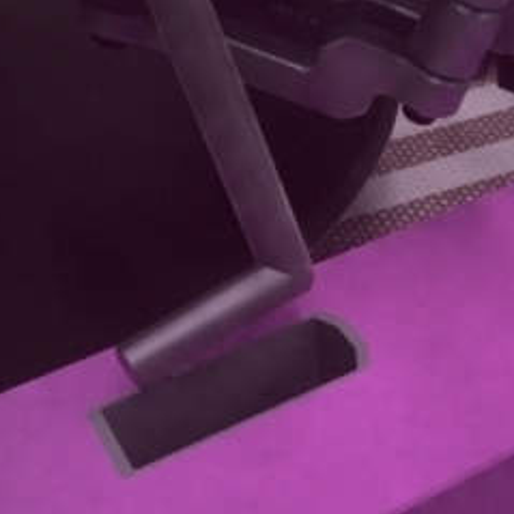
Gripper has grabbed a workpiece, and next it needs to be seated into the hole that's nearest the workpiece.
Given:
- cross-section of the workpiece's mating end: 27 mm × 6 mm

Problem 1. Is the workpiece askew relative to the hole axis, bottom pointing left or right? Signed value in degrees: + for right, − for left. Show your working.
Bottom at [230, 334]
30 mm back along its center line: [128, 112]
If it were straight, that would be at [191, 128]
The difference has a component of 61.0 px left
At about 9.4 px/mm, that's 61.0 / 9.4 = 6.5 mm
Its upper end leans asin(6.5 / 30) = 13° that way, so its bottom points right
Final answer: +13
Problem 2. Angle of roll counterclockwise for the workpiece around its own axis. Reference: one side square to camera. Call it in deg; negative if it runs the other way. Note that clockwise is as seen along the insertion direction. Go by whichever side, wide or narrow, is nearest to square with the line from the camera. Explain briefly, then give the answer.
Across its bottom, its midline runs from [138, 390] to [315, 281]
Square to the camera, that would run from [131, 378] to [327, 290]
So it's rolled about 16° counterclockwise
Final answer: +16
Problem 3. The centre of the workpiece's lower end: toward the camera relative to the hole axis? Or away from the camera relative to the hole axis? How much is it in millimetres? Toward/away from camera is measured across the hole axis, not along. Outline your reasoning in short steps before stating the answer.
Bottom at [230, 334], hole at [236, 386]
Gap along the axis ≈ 5.2 mm
Pushed straight in, it lands at [235, 362]
Its miss has a component of 23.2 px away from the camera
Scale that way ≈ 5.55 px/mm
Offset = 23.2 / 5.55 = 4.2 mm
Final answer: Away, 4.2 mm
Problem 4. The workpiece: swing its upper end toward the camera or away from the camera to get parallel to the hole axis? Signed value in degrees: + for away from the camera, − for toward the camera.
-16
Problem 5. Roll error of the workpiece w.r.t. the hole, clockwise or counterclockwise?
Counterclockwise
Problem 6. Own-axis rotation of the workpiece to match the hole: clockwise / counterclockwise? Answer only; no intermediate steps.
Clockwise
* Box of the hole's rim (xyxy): [102, 318, 356, 469]
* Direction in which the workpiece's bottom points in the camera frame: [0.31, 0.79, 0.54]
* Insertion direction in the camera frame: [0.04, 0.67, 0.74]
